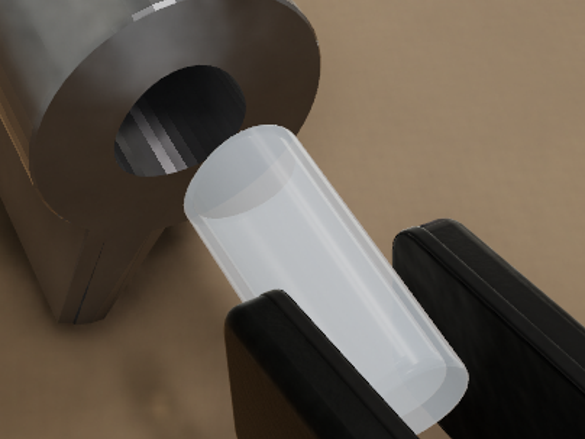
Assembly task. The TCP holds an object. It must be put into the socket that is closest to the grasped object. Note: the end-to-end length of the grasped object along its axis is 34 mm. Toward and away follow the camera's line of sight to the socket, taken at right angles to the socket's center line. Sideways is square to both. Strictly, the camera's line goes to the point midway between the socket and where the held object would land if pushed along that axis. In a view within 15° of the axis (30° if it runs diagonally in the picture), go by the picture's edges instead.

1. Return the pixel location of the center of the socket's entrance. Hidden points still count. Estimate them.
[181, 124]
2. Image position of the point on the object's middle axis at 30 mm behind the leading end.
[384, 379]
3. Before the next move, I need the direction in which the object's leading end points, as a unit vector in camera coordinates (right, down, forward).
[-0.40, -0.70, 0.59]
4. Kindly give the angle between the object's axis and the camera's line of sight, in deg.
55°
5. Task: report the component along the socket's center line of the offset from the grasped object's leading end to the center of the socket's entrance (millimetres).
12.5 mm
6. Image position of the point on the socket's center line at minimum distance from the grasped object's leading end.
[225, 194]
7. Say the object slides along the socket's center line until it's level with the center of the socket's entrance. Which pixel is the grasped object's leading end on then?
[199, 106]
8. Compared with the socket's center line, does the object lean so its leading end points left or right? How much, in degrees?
Left, 1°
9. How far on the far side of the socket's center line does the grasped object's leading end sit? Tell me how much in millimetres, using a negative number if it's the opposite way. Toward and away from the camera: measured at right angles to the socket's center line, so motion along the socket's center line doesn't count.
-1.0
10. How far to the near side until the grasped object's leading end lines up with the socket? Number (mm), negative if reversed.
-1.0
